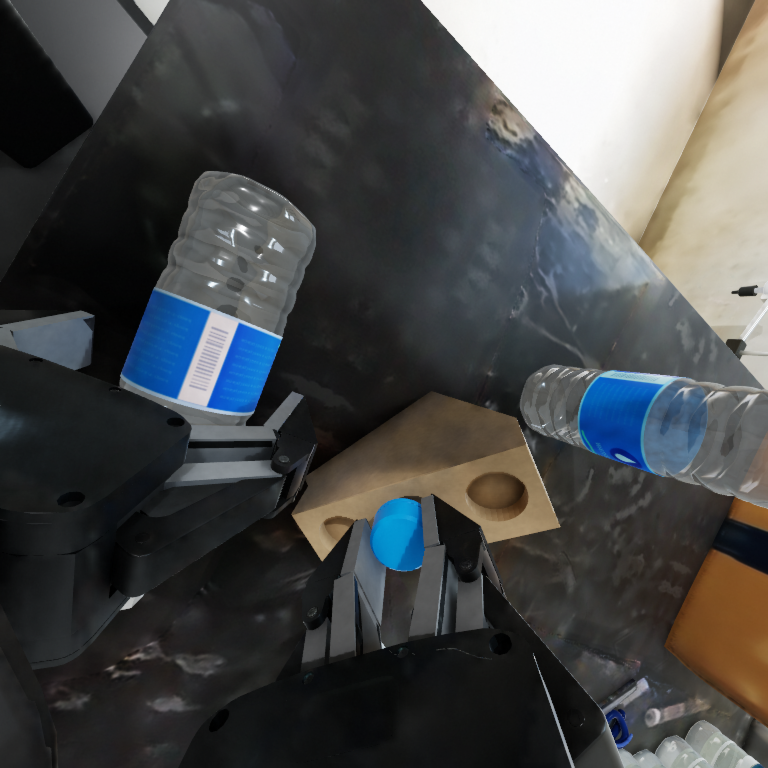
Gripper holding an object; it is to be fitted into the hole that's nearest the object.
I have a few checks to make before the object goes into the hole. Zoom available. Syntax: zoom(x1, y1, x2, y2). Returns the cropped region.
zoom(330, 440, 470, 580)
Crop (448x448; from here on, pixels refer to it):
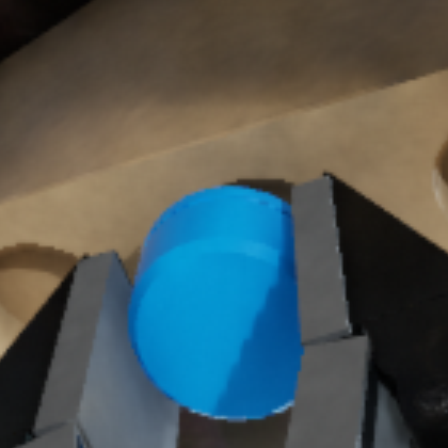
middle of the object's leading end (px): (234, 272)
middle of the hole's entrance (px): (270, 252)
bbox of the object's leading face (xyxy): [140, 185, 331, 357]
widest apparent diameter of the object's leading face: 192 px
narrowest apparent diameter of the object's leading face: 170 px
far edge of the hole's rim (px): (259, 320)
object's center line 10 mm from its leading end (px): (230, 312)
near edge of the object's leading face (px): (247, 185)
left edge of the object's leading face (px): (140, 255)
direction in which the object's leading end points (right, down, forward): [0.12, -0.19, 0.97]
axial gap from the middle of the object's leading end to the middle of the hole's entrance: 14.0 mm
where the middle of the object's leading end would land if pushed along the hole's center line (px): (245, 212)

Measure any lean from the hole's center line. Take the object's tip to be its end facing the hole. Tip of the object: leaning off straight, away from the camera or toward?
Away

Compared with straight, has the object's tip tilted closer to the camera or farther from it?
Farther from the camera.

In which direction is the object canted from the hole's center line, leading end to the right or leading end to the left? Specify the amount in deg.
2.5° left

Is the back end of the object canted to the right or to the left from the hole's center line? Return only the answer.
right

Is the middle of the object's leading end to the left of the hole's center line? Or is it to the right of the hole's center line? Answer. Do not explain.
left

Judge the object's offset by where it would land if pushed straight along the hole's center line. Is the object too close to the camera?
Yes.

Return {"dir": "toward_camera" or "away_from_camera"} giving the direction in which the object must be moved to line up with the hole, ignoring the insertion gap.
{"dir": "away_from_camera"}
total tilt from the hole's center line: 10.5°
